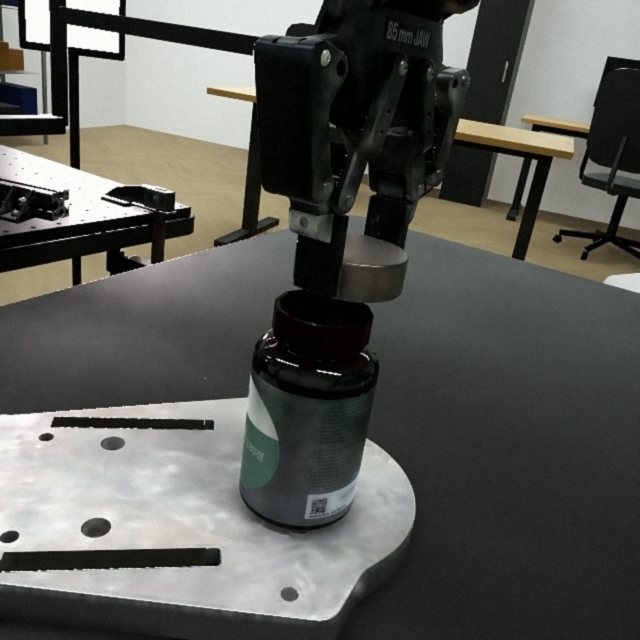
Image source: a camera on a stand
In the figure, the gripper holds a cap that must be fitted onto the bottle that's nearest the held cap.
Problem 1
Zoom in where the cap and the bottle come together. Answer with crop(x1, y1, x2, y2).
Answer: crop(210, 150, 470, 410)
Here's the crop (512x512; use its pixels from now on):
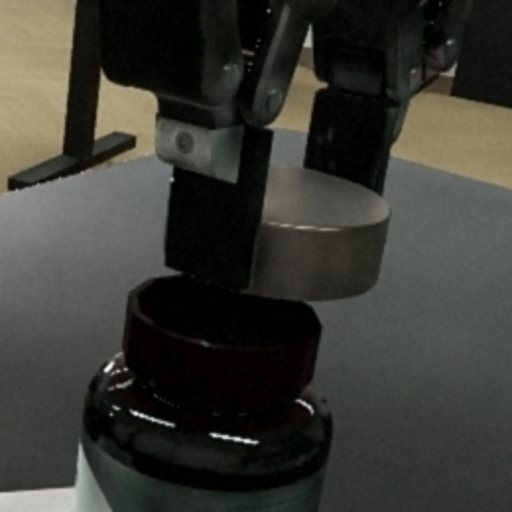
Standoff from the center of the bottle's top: 0.010 m
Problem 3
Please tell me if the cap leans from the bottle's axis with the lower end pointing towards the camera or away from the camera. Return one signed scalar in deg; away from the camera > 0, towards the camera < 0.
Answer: -1
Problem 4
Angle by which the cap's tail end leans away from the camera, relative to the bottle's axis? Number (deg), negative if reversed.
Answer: 1
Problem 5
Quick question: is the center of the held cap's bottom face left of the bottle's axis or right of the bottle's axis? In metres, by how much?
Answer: 0.009 m right
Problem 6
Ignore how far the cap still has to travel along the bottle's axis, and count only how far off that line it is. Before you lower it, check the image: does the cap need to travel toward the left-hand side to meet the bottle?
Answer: Yes
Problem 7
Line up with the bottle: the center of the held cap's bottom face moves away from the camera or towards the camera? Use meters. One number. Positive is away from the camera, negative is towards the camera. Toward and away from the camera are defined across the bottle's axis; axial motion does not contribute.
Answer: -0.011
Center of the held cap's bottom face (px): (270, 260)
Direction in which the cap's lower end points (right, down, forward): [-0.13, 0.91, 0.38]
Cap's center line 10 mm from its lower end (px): (276, 222)
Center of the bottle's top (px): (225, 309)
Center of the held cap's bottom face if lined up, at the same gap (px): (231, 269)
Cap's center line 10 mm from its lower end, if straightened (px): (276, 222)
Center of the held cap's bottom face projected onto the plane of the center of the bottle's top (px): (264, 298)
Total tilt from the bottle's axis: 1°
